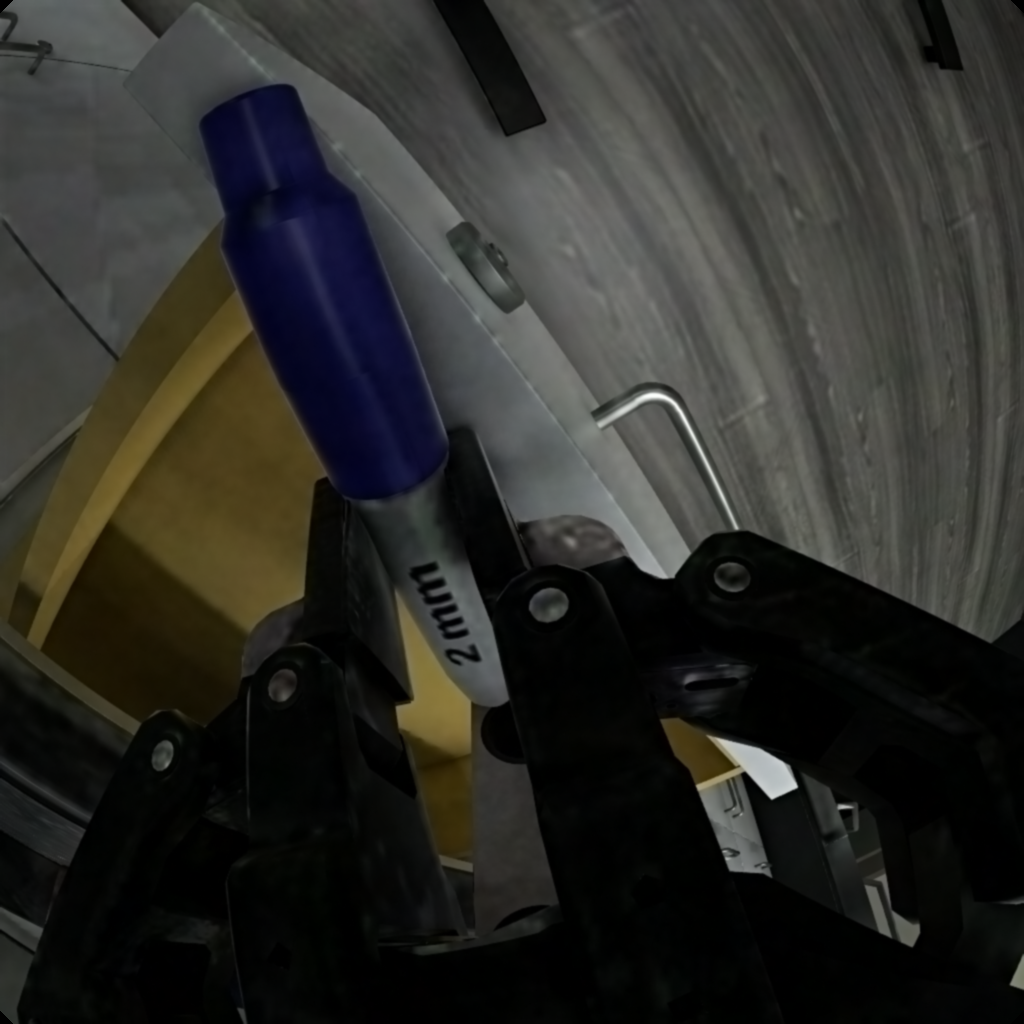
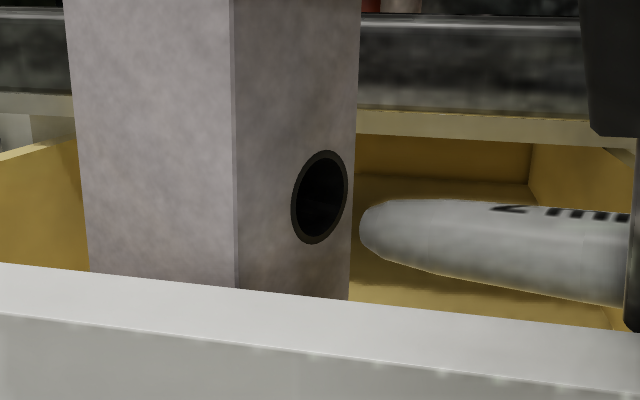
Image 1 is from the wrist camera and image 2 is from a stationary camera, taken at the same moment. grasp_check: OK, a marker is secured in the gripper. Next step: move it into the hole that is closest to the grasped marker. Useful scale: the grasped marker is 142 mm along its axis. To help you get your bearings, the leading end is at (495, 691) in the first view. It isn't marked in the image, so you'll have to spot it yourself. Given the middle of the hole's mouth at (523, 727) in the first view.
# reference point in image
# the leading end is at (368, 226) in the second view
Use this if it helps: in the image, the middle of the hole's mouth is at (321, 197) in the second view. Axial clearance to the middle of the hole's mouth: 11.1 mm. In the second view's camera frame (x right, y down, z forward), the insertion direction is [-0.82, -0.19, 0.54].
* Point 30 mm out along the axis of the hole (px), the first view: (501, 672)
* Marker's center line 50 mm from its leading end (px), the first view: (442, 586)
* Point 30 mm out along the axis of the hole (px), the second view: (430, 222)
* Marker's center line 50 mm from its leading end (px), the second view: (580, 254)
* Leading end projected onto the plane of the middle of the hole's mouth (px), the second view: (332, 217)
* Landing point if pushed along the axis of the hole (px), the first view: (503, 710)
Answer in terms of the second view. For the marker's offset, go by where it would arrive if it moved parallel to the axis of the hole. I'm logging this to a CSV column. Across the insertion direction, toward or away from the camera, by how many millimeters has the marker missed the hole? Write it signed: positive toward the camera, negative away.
-7.8
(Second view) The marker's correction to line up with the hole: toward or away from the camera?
Toward
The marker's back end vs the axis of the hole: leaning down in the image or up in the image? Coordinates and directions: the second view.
Up
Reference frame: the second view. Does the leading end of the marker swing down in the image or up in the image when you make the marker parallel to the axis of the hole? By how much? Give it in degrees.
Up, 6°
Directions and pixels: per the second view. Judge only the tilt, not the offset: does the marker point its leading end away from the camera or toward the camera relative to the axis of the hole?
Away
